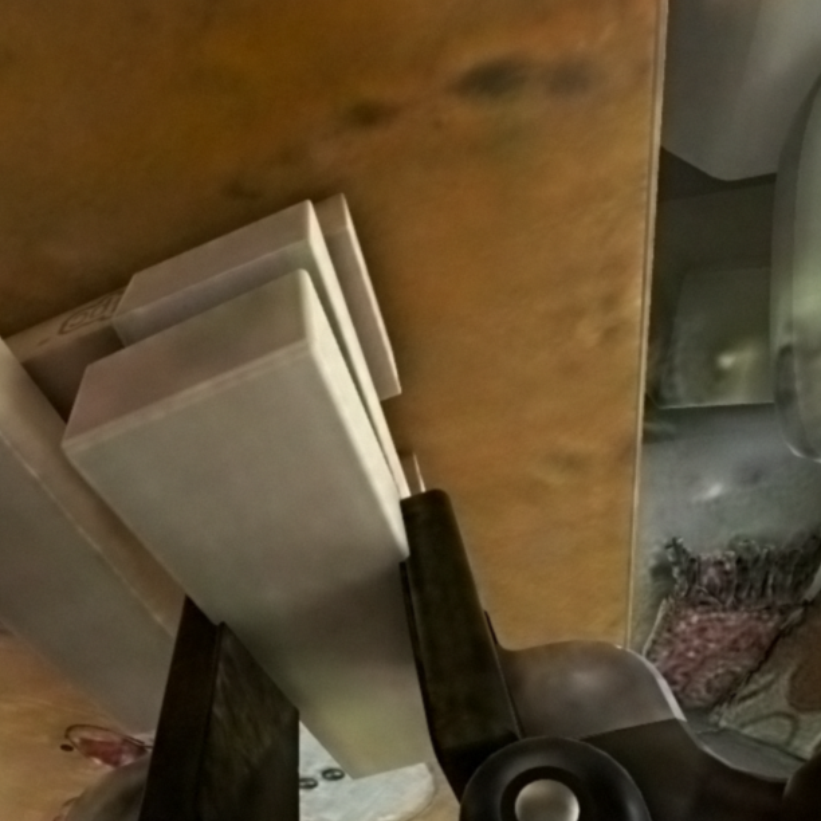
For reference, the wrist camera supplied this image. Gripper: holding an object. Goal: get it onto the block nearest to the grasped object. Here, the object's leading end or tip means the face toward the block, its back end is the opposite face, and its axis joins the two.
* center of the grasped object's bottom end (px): (331, 559)
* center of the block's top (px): (325, 530)
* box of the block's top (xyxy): [103, 232, 461, 689]
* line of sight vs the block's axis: 40°
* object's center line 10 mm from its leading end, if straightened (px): (333, 612)
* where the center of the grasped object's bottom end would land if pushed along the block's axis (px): (329, 526)
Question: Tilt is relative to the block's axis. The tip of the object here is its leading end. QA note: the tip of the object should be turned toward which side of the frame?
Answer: Right
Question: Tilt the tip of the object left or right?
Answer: Right
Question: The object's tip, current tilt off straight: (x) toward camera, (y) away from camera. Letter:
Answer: x
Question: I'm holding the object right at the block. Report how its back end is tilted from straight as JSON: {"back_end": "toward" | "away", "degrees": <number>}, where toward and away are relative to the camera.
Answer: {"back_end": "away", "degrees": 3}
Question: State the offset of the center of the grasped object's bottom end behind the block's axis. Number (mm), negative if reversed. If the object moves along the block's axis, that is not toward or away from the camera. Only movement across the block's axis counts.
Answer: -0.6
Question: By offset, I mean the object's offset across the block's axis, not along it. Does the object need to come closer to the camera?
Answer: No.
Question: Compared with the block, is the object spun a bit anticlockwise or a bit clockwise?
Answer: anticlockwise
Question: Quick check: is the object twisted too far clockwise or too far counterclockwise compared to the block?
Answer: counterclockwise
